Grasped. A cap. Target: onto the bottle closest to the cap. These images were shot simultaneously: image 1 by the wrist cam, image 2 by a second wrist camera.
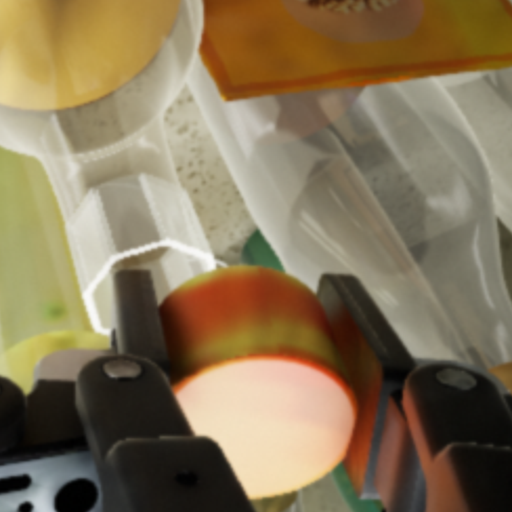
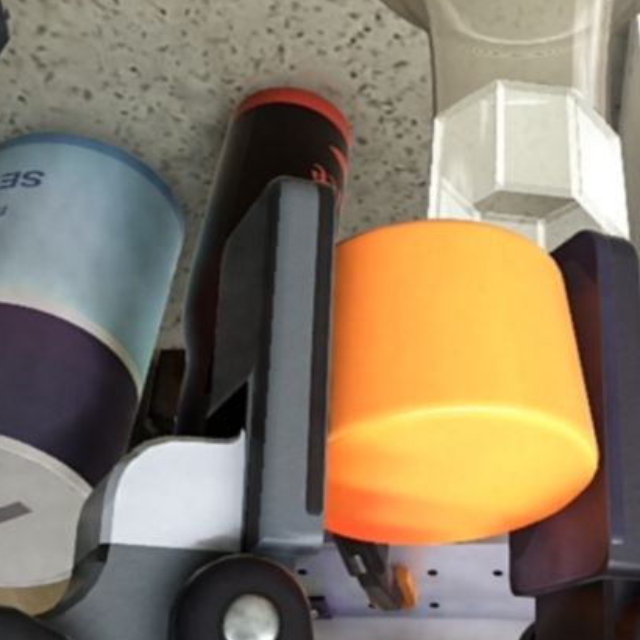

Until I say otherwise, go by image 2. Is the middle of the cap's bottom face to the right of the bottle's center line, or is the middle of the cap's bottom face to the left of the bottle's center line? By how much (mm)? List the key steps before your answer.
Leading end at x=425, y=297, bottle at x=522, y=258
Gap along the axis ≈ 11.4 mm
Pushed straight on, it lands at x=430, y=226
Its miss has a component of 93.3 px to the left
Scale that way ≈ 8.44 px/mm
Offset = 93.3 / 8.44 = 11.1 mm
So: Left, 11.1 mm

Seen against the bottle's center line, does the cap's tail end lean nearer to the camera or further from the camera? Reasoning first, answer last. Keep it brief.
Leading end at x=425, y=297
20 mm back along its center line: x=441, y=462
If it were straight, that would be at x=415, y=445
The difference has a component of 20.1 px further from the camera
At about 5.92 px/mm, that's 20.1 / 5.92 = 3.4 mm
Its tail end leans asin(3.4 / 20) = 10° that way, so its leading end points nearer to the camera
So: Further

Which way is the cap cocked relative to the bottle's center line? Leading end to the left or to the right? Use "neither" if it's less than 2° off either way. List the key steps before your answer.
Leading end at x=425, y=297
20 mm back along its center line: x=441, y=462
If it were straight, that would be at x=415, y=445
The difference has a component of 26.2 px to the right
At about 9.96 px/mm, that's 26.2 / 9.96 = 2.6 mm
Its tail end leans asin(2.6 / 20) = 7° that way, so its leading end points to the left
So: Left

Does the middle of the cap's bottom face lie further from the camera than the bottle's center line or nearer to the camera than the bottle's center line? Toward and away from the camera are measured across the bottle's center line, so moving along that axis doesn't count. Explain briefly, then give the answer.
Image 2: leading end at x=425, y=297, bottle at x=522, y=258
Image 1: leading end at x=236, y=334, bottle at x=152, y=293
Let g be the gap along the axis, d the offset away from image 2's camera, and s the offset to the right in image 2
s ≈ -11.1 mm
In image 2 it looks 4.2 mm out along the axis: 0.71 g + 0.7 d + 0.04 s = 4.2
In image 1 it looks 11.1 mm out along the axis: 0.73 g - 0.69 d + 0.05 s = 11.1
Solving: g = 11.4 mm, d = -4.9 mm
So: Nearer
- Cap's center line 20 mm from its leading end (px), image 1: x=252, y=419
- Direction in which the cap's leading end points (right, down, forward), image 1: [0.02, -0.58, 0.82]
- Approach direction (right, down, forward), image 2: [0.04, -0.70, 0.71]
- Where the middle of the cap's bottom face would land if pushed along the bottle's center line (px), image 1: x=217, y=288
